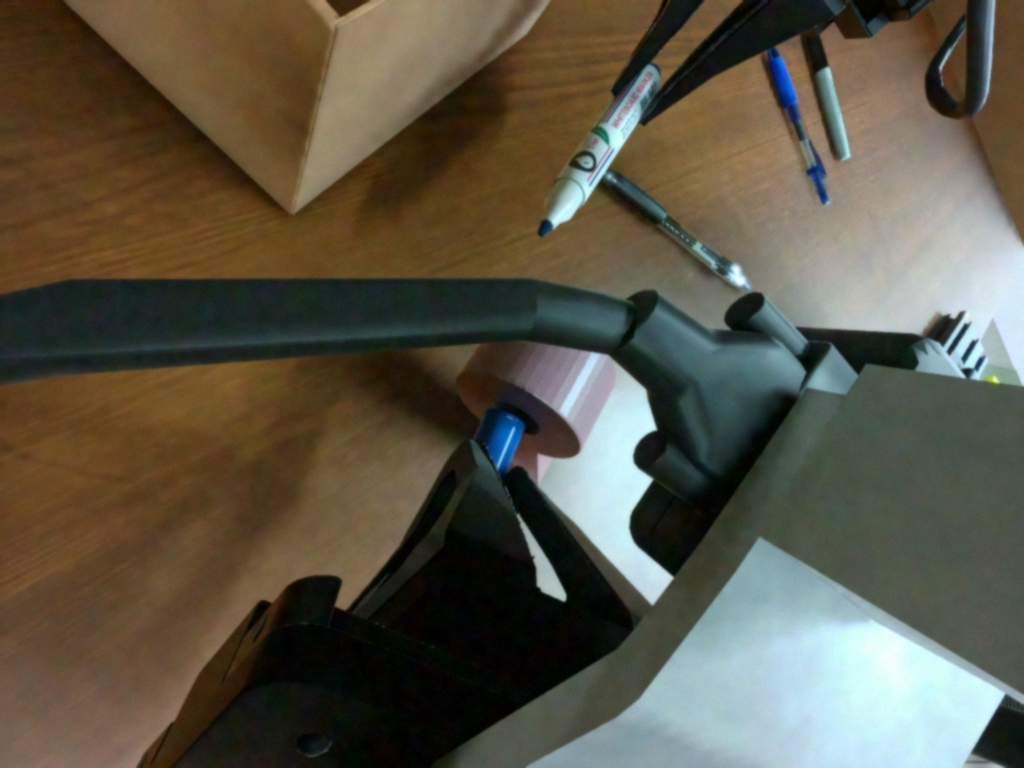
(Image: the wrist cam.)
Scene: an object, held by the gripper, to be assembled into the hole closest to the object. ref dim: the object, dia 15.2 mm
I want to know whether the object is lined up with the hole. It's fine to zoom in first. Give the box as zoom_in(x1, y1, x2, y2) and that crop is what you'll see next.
zoom_in(470, 370, 580, 480)
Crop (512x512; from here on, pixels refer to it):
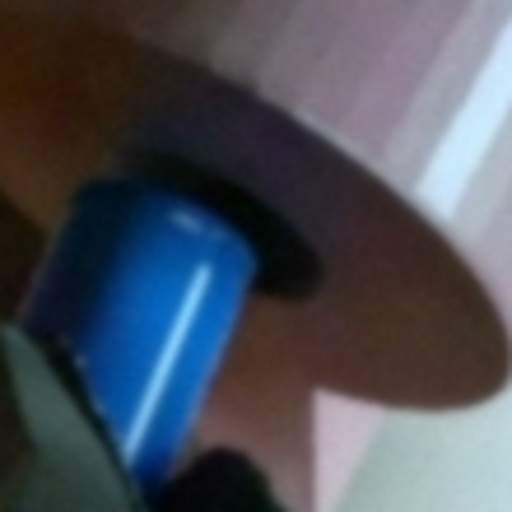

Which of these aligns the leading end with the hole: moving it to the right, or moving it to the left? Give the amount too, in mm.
Right, 3.1 mm

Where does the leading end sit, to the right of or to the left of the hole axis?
Left

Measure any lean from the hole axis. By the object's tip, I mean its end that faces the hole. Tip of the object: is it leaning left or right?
Left.

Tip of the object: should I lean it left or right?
Right.

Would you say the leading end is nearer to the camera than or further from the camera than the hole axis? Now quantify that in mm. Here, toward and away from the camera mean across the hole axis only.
Nearer, 4.0 mm

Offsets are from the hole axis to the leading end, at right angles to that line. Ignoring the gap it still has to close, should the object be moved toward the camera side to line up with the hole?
No

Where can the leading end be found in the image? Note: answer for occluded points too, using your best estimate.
(162, 231)

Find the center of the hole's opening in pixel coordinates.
(212, 225)

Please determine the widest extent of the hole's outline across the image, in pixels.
255 px

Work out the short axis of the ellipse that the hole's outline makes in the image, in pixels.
92 px

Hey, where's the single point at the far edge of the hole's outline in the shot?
(189, 262)

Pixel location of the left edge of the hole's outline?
(103, 159)

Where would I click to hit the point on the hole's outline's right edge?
(322, 292)

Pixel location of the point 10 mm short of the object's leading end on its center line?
(113, 347)

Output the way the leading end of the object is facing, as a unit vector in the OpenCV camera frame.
[0.36, -0.83, 0.43]

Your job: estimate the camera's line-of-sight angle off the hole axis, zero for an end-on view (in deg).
69 degrees

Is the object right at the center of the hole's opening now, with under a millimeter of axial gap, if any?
No

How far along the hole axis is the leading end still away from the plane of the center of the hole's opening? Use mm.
4.0 mm

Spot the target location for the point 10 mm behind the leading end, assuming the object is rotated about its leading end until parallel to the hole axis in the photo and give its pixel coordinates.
(96, 339)

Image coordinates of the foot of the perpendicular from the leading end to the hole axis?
(187, 267)

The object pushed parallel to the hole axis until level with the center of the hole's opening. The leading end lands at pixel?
(188, 189)
